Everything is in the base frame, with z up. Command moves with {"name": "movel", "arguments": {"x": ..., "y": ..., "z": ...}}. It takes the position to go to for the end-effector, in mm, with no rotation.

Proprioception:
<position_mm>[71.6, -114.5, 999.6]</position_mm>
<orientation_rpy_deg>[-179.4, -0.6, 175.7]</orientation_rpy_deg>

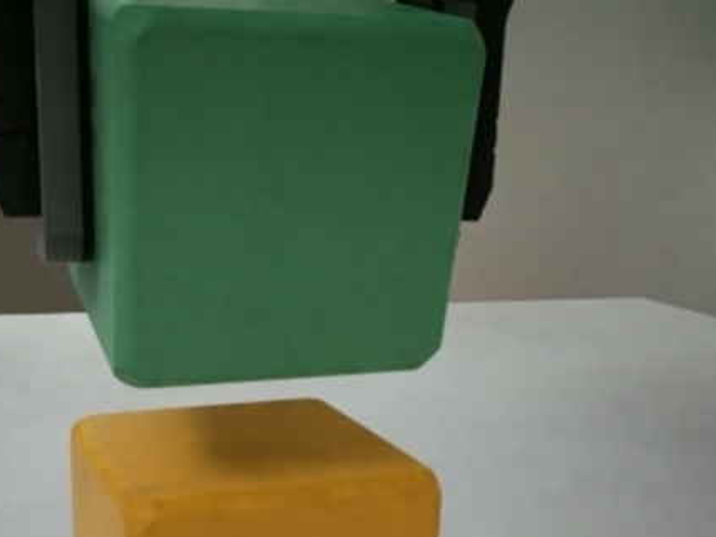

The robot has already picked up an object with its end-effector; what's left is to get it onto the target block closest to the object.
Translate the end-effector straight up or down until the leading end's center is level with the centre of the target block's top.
{"name": "movel", "arguments": {"x": 71.6, "y": -114.5, "z": 981.3}}
